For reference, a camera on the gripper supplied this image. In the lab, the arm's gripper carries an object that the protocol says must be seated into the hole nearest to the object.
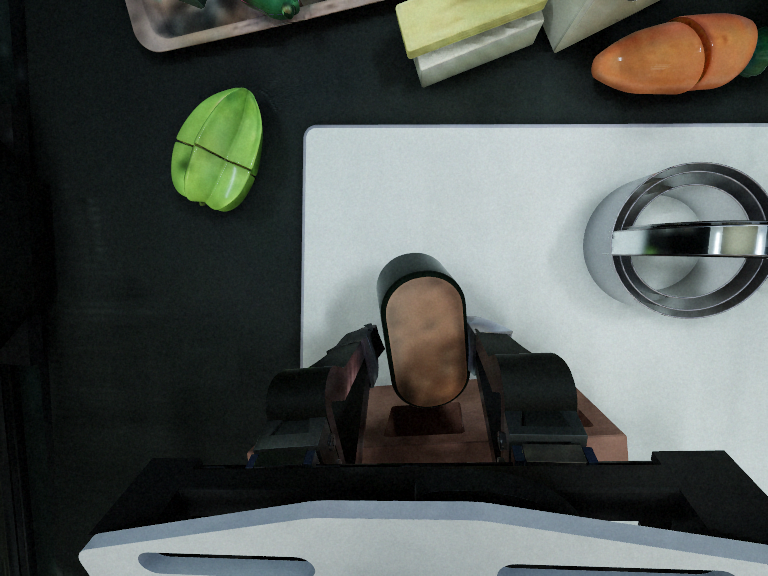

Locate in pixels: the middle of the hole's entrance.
[424, 418]
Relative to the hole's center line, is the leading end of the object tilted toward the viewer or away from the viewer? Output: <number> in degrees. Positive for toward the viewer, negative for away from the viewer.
-15.7
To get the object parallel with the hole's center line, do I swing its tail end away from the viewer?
yes
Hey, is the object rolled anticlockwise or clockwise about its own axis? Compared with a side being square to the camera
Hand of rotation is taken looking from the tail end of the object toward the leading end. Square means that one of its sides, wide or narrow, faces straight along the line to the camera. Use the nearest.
anticlockwise
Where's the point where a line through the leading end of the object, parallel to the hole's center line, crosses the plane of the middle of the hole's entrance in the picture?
[431, 417]
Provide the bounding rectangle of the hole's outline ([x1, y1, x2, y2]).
[383, 401, 465, 437]
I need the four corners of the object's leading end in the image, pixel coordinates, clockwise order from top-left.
[408, 372], [436, 367], [451, 406], [418, 411]
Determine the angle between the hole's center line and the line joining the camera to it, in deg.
64.8°
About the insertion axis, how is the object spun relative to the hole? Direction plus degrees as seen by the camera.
CCW 10.7°
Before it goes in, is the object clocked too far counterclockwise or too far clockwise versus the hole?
counterclockwise
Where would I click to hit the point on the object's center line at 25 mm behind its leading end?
[423, 346]
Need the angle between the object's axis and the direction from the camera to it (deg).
53.3°
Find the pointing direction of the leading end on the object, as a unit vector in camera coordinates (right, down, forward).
[0.14, 0.93, 0.35]
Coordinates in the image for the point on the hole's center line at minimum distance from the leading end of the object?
[421, 388]
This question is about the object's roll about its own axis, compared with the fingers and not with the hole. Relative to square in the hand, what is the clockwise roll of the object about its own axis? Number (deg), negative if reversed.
-10.6
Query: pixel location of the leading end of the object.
[428, 388]
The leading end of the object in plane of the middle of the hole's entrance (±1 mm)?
no
